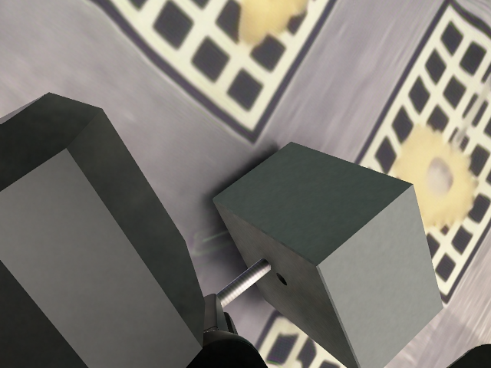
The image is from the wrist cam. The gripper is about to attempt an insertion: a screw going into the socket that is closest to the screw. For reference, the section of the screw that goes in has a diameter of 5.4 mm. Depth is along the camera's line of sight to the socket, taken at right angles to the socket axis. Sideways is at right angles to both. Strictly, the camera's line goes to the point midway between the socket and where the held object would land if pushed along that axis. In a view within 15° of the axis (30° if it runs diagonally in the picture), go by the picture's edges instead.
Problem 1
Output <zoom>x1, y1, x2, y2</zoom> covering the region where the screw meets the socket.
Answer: <zoom>190, 220, 290, 320</zoom>
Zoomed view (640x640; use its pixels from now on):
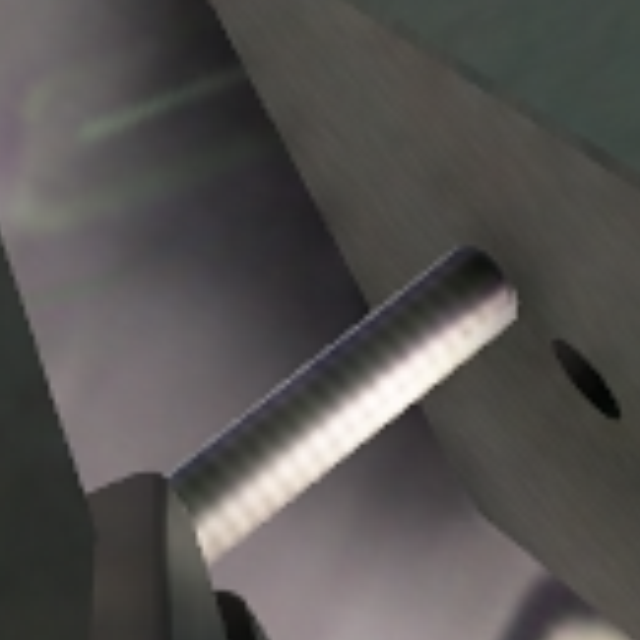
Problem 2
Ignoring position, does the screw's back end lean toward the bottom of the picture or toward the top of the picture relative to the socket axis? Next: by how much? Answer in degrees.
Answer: 1° up
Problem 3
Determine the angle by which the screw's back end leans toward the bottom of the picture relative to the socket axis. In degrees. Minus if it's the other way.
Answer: -1
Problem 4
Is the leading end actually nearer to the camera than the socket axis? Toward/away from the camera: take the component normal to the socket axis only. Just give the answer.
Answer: yes
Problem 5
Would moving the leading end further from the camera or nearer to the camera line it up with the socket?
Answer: further
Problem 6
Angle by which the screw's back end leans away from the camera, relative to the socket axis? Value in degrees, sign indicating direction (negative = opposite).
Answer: 0
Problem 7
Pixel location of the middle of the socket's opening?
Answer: (586, 379)
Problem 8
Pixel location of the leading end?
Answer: (495, 275)
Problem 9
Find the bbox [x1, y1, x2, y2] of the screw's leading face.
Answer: [465, 238, 525, 312]
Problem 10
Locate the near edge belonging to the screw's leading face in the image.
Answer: (503, 267)
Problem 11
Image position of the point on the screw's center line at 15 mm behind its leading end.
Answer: (297, 433)
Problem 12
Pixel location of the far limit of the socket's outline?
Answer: (576, 386)
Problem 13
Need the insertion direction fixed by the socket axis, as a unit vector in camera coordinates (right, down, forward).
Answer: [0.77, -0.56, 0.31]
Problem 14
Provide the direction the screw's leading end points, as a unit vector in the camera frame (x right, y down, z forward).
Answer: [0.77, -0.56, 0.30]
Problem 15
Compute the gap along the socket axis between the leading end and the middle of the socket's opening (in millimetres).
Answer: 1.4
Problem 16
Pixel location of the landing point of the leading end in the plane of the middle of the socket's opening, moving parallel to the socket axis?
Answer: (513, 260)
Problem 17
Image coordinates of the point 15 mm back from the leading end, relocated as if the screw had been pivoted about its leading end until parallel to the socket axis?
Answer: (299, 435)
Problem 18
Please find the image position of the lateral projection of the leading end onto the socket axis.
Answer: (568, 394)
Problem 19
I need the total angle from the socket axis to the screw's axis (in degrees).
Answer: 1
